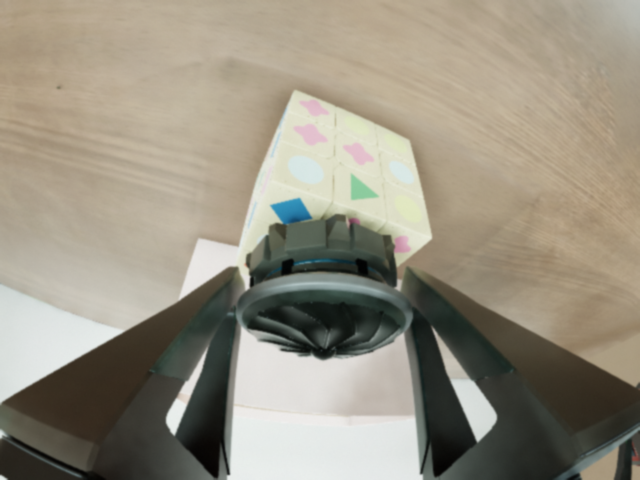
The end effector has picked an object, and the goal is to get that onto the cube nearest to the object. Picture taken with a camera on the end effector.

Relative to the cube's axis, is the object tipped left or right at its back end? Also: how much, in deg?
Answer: 4° right

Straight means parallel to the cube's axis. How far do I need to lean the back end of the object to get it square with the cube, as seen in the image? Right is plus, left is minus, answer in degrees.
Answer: -4°

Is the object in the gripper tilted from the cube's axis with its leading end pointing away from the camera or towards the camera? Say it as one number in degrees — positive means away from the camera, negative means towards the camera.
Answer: 0

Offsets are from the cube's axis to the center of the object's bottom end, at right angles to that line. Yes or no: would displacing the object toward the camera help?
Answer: No

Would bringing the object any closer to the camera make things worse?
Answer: Yes
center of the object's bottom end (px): (322, 262)
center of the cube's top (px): (322, 258)
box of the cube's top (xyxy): [232, 180, 434, 303]
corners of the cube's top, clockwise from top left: (270, 180), (434, 239), (352, 303), (232, 272)
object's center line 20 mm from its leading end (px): (323, 318)
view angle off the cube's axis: 57°
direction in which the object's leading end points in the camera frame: [-0.01, -0.81, 0.59]

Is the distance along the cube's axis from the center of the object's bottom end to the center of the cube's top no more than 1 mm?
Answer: no
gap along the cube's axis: 5.8 mm
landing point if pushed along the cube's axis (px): (323, 247)
